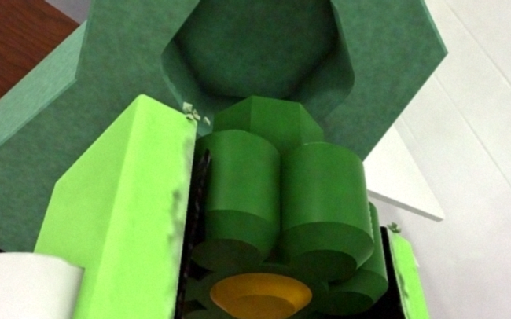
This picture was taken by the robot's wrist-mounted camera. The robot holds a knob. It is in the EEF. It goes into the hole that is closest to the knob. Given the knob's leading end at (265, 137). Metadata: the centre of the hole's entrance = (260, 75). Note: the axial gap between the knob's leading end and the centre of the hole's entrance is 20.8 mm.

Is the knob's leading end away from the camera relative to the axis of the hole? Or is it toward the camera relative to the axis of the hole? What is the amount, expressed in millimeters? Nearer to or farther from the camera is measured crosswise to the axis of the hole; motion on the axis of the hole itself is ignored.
0 mm

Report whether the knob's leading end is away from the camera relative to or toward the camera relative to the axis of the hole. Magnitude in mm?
0 mm

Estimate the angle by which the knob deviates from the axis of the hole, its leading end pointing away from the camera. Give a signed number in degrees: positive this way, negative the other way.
-8

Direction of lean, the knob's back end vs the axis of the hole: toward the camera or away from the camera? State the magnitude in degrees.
away, 8°

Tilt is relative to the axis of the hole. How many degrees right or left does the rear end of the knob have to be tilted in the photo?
6° right.

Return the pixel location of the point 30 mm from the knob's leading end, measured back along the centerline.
(261, 283)

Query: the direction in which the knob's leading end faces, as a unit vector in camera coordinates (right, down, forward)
[0.01, -0.80, 0.60]

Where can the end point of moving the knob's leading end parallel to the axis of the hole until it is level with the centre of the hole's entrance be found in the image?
(259, 77)

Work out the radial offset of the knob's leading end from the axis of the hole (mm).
0 mm
